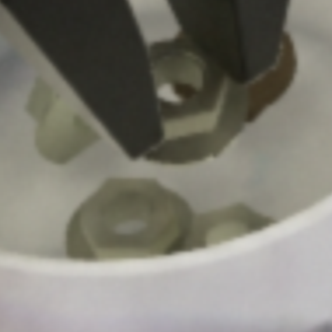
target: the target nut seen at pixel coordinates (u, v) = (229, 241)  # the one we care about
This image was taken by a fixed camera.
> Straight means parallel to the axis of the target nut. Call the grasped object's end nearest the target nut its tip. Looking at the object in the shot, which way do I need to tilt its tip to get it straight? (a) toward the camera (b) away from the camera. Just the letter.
a
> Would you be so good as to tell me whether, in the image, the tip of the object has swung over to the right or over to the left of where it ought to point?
It has swung 4° over to the left.
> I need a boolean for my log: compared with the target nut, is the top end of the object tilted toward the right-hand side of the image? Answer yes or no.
yes
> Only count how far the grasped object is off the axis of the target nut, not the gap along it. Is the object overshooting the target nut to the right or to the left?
left
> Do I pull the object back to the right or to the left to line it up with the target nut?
right
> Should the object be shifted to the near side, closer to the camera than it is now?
Yes
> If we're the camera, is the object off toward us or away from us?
away from us
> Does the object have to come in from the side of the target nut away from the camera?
Yes
